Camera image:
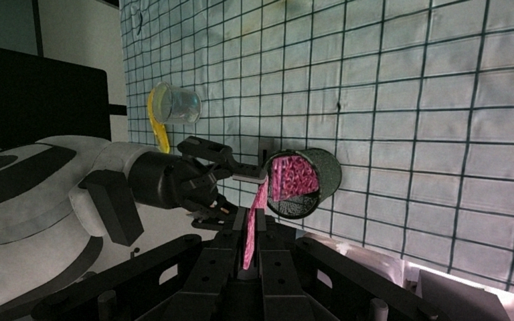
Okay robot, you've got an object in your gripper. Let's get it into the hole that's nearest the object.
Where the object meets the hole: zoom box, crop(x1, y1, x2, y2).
crop(180, 120, 320, 260)
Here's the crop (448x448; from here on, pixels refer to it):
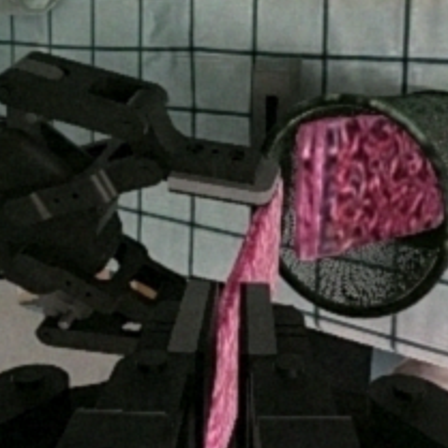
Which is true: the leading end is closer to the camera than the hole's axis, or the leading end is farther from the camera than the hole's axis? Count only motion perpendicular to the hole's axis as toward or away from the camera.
Farther
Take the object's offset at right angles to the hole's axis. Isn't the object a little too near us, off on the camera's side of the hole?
No
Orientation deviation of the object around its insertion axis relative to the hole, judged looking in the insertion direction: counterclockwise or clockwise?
clockwise
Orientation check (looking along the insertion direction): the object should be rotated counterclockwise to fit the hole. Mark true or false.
True
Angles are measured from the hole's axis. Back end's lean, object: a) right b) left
b
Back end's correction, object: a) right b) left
a
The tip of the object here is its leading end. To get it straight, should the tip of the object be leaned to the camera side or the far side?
Lean it 15° to the far side.
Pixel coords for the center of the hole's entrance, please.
[270, 154]
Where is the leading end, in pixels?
[274, 234]
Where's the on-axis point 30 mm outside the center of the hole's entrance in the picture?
[269, 172]
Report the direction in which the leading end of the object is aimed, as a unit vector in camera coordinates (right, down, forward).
[0.25, -0.47, 0.84]
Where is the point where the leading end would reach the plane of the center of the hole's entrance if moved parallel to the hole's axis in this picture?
[275, 176]
